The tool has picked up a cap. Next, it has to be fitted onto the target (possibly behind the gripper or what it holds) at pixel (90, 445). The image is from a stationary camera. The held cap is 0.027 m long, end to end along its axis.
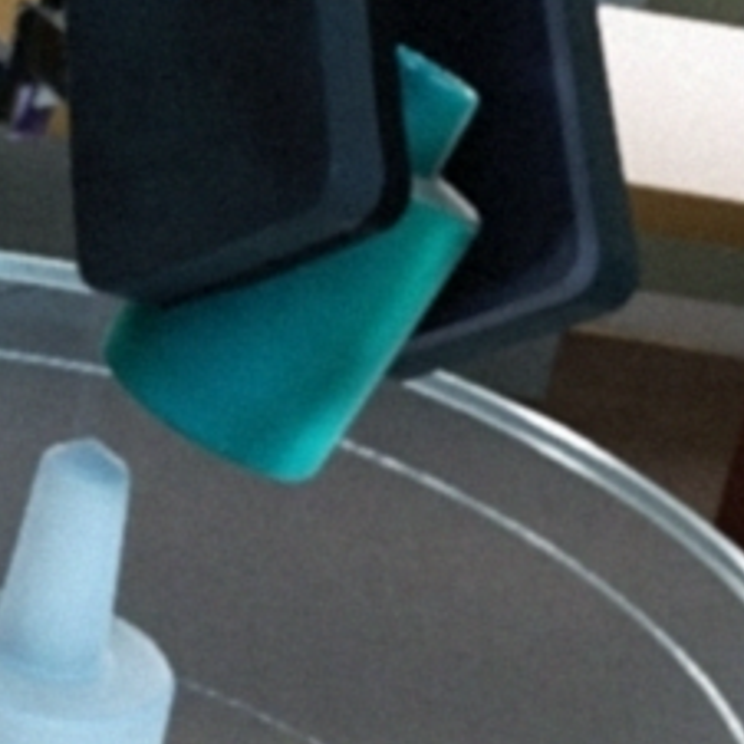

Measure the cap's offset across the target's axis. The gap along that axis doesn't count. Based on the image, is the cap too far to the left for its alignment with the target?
No

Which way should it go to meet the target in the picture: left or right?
Left

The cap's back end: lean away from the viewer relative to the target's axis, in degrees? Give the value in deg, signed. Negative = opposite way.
5

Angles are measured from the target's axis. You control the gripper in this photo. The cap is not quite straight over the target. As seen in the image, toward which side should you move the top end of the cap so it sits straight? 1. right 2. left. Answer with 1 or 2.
2

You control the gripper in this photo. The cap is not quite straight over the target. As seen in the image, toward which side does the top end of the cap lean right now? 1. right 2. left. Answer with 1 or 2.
1
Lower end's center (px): (203, 410)
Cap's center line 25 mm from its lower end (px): (396, 89)
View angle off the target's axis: 67°
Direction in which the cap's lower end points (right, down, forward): [-0.48, 0.86, 0.17]
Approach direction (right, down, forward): [-0.18, 0.96, 0.22]
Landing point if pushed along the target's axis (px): (190, 469)
